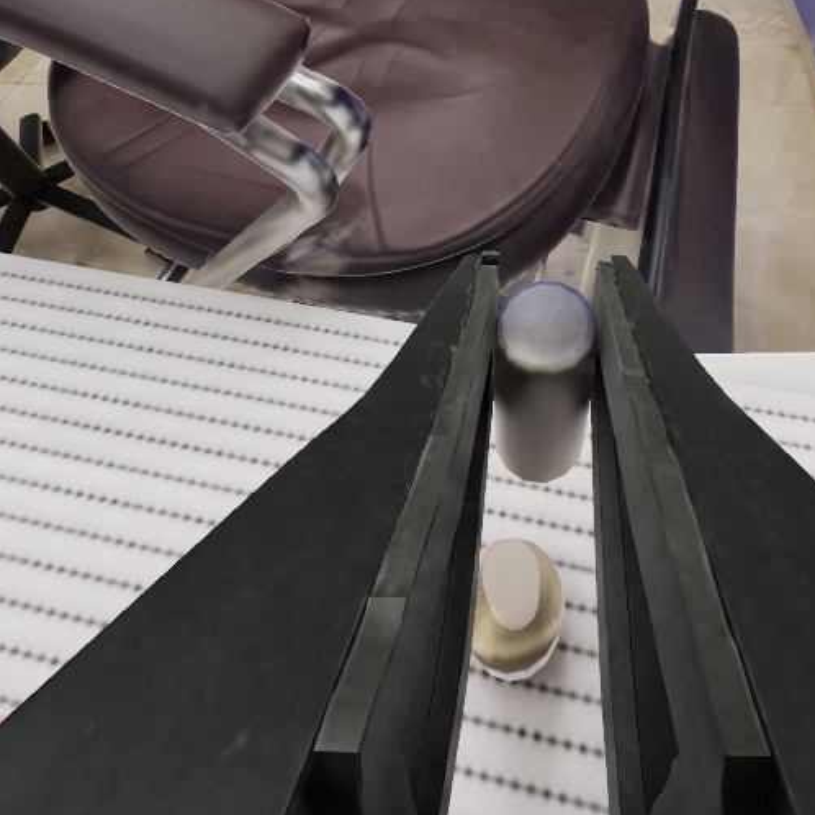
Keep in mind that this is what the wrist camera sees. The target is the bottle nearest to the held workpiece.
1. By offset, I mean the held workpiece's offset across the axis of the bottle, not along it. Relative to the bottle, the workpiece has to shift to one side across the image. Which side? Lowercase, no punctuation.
left
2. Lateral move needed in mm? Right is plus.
-5.7 mm
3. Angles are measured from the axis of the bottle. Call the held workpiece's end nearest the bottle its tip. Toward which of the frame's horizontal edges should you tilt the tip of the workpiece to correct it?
Toward the top edge
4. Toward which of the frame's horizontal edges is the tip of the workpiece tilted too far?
Toward the bottom edge
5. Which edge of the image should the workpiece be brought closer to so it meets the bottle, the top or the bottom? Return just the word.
bottom
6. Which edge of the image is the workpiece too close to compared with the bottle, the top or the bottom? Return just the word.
top
